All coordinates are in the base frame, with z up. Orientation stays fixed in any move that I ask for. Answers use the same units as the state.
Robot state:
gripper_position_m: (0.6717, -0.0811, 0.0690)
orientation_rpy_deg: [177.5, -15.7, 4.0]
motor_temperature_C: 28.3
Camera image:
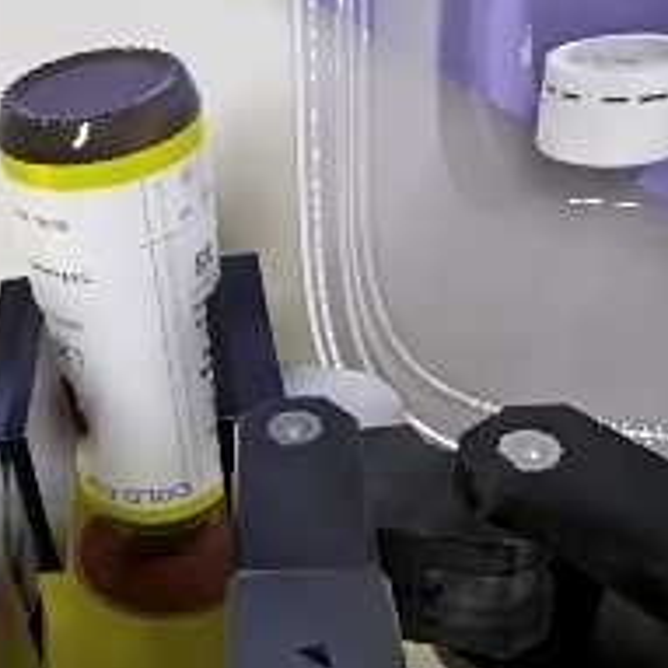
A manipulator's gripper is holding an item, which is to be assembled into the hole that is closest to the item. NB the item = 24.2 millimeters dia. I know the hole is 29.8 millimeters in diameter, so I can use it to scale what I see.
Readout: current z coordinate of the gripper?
0.0690 m
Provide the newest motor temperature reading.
28.3 C
